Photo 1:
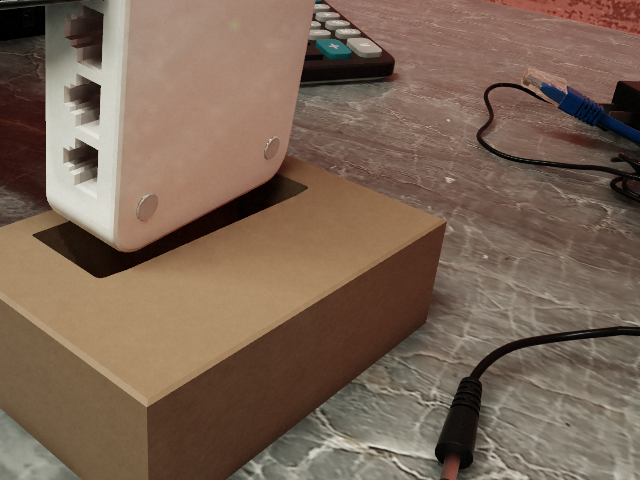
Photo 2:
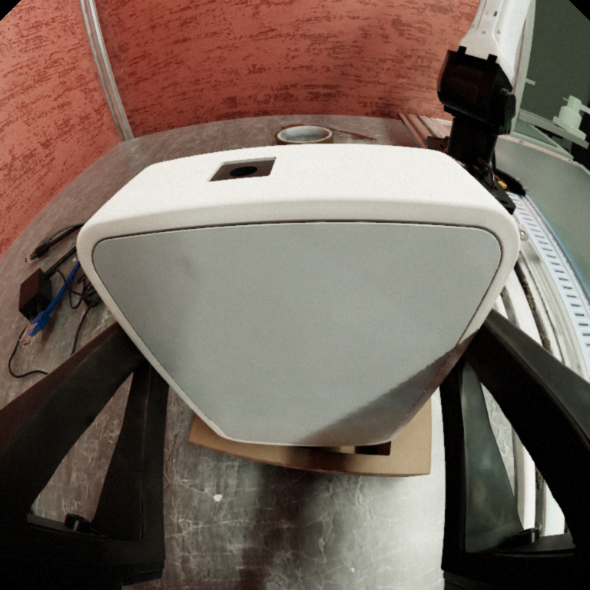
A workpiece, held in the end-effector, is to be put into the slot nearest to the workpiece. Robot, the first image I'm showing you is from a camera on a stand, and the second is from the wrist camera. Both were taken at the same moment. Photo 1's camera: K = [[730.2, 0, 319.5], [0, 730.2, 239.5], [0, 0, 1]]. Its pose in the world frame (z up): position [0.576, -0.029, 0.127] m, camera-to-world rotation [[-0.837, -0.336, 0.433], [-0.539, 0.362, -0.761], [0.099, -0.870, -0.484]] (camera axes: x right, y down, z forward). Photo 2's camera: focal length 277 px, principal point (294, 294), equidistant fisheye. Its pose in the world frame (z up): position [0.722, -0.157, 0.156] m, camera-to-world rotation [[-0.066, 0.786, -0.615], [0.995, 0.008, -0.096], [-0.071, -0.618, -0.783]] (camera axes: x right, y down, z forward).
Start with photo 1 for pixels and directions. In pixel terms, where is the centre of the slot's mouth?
(185, 209)

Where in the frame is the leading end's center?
(177, 197)

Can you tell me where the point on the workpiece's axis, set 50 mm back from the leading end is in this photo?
(197, 12)

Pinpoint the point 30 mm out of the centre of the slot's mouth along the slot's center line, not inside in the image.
(186, 101)

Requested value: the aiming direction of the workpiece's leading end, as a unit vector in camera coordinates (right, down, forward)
[-0.19, 0.83, 0.53]

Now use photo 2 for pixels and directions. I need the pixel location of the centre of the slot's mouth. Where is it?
(307, 417)

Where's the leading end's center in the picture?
(306, 422)

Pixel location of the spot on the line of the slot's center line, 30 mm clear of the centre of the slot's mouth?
(305, 397)

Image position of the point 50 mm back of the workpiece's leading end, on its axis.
(301, 363)

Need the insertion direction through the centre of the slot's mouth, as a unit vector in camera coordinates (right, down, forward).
[0.07, 0.62, 0.78]

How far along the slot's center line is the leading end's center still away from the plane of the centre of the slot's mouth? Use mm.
3 mm

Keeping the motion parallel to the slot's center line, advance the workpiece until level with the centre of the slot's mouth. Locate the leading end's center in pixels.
(307, 423)

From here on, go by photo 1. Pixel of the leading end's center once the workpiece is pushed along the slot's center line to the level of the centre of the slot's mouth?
(177, 206)

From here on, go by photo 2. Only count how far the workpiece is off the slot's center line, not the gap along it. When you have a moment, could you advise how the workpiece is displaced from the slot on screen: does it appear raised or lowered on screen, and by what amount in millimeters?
Lowered, 3 mm

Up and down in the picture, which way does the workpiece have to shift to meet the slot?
Up

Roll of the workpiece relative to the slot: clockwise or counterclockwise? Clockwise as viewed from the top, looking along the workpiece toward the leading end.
counterclockwise

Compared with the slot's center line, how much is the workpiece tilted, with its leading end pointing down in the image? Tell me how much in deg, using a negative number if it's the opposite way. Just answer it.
6

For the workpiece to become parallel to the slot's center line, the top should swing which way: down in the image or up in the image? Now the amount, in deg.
down, 6 deg

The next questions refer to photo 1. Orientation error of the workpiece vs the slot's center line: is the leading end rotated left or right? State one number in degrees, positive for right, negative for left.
-5

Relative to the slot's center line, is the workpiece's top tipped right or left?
right
